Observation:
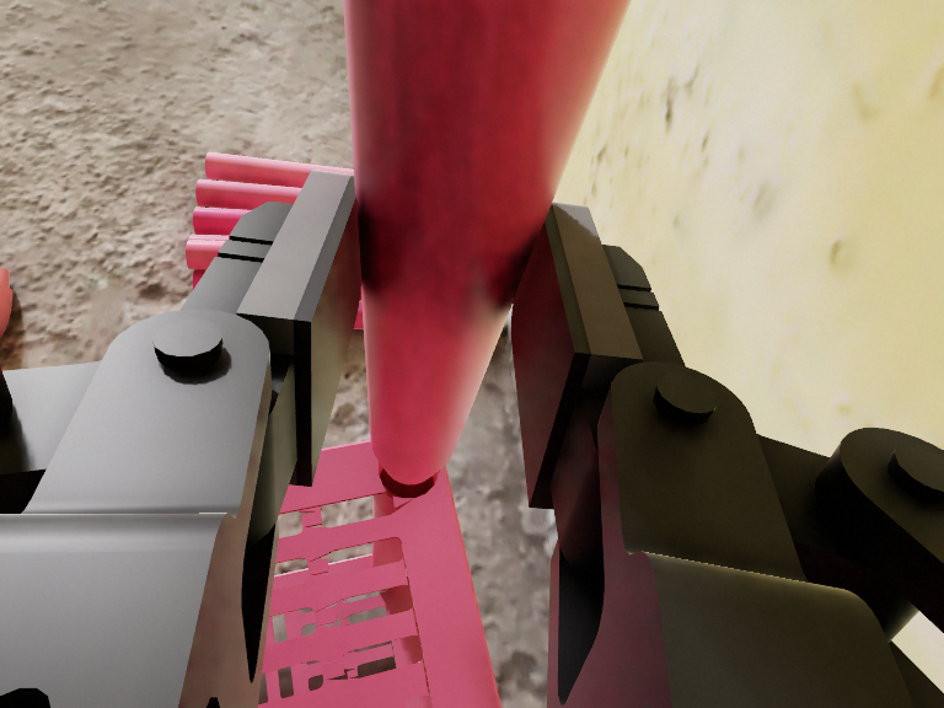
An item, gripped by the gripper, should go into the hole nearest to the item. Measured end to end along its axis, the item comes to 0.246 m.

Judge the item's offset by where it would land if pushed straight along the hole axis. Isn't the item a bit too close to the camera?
Yes
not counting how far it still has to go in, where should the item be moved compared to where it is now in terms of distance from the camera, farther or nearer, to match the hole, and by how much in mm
farther, 3 mm
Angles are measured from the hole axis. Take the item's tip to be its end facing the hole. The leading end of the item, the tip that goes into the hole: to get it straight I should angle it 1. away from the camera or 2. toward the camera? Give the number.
2
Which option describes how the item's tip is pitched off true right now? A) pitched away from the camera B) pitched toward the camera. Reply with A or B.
A
